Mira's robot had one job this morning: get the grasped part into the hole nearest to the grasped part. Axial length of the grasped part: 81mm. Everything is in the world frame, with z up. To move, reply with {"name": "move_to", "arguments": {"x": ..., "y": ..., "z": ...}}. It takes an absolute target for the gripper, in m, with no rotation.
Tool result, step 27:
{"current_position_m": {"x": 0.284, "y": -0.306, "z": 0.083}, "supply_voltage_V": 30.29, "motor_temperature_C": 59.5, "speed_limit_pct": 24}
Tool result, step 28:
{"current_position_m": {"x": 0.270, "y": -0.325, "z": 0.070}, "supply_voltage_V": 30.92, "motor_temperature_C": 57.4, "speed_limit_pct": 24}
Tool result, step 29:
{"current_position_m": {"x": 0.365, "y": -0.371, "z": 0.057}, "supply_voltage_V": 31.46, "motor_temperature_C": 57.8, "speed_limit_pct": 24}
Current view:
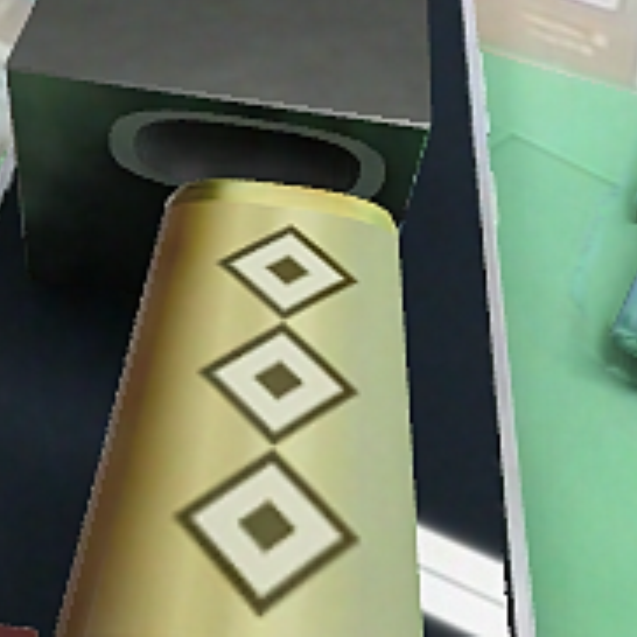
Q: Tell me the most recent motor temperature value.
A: 57.8 C
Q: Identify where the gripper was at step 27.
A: {"x": 0.284, "y": -0.306, "z": 0.083}
